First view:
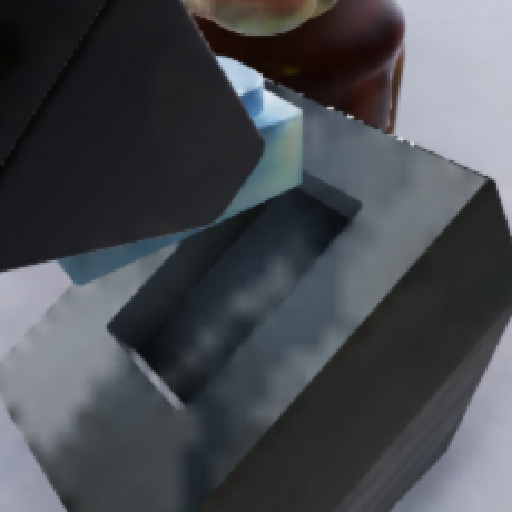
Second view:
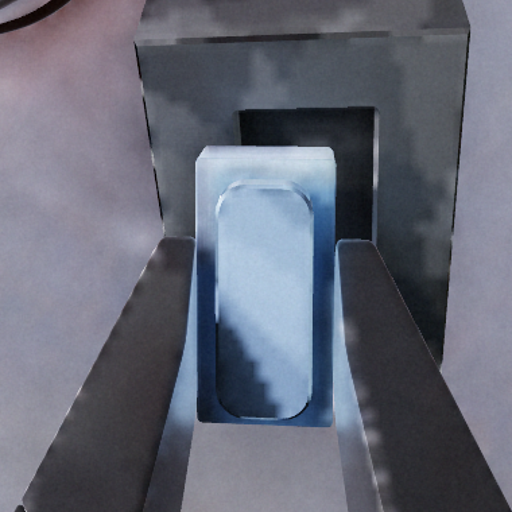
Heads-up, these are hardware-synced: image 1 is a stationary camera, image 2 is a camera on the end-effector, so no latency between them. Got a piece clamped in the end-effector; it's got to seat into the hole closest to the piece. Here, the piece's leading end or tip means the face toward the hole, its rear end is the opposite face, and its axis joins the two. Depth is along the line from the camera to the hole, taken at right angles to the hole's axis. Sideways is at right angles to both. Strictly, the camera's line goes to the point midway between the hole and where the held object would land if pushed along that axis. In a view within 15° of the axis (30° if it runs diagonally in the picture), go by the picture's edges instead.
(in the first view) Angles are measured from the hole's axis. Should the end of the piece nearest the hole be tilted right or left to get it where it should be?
right
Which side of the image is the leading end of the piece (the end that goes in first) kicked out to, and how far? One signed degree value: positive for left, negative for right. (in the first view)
29°
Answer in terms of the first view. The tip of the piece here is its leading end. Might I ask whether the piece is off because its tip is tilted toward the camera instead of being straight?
Yes
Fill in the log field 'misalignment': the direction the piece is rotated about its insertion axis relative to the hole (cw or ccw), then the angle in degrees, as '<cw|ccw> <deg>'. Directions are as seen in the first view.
cw 2
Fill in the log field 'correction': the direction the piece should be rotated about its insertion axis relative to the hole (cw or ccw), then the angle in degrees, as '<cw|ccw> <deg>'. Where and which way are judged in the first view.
ccw 2
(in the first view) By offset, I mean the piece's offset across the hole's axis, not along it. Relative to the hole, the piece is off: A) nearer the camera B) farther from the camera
B
